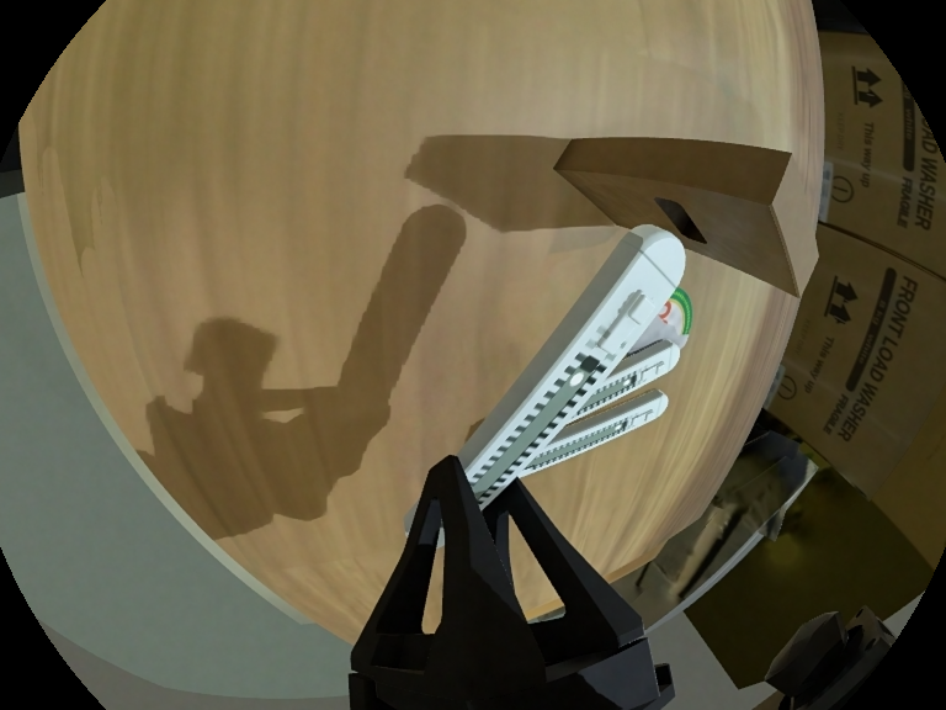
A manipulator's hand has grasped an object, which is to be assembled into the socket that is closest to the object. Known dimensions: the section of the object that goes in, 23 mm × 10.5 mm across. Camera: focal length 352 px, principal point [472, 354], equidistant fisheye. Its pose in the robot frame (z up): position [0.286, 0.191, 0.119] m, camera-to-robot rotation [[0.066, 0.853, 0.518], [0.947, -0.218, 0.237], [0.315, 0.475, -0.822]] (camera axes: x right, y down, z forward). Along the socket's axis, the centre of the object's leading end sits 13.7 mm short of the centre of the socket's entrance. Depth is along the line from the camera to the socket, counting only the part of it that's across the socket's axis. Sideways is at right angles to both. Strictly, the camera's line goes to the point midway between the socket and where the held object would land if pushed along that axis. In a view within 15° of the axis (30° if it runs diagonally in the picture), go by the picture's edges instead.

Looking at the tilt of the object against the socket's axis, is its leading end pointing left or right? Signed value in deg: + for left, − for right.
-4
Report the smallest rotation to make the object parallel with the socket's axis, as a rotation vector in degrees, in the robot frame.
[-4, -5, 0]
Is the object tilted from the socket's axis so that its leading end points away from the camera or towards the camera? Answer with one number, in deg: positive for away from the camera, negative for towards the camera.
-4
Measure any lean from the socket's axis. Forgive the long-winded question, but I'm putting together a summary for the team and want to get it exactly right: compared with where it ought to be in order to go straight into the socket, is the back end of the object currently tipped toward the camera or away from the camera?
Away
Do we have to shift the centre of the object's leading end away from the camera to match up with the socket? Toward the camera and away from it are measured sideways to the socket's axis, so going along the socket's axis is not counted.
Yes
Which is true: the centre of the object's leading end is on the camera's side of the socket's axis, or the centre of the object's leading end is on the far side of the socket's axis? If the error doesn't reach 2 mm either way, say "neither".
Camera's side
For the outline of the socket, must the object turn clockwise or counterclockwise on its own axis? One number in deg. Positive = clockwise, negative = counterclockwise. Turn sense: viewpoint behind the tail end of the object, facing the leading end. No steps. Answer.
1
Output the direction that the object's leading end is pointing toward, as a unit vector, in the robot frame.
[-0.80, 0.59, 0.10]
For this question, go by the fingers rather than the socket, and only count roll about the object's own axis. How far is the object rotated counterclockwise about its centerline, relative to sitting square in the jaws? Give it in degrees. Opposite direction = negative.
0
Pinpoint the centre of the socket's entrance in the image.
[681, 221]
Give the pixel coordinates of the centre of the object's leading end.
[670, 234]
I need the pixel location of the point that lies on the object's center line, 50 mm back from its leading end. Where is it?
[570, 367]
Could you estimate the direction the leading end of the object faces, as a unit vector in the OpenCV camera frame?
[0.54, -0.76, -0.36]
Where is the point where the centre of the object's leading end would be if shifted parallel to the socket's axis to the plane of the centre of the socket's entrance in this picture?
[690, 198]
